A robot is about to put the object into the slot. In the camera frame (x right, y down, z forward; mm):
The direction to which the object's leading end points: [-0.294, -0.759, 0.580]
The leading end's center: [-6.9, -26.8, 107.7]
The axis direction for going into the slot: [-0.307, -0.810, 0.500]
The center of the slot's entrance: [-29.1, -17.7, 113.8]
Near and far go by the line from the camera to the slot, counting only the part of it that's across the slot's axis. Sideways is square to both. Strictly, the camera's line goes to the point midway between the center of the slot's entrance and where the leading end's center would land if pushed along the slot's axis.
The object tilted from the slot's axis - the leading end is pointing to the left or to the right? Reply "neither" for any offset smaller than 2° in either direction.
neither

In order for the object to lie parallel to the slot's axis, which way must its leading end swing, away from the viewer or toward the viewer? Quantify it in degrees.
5.5° toward

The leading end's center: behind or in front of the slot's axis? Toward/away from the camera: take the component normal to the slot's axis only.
in front

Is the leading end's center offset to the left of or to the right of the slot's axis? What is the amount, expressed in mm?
23 mm right
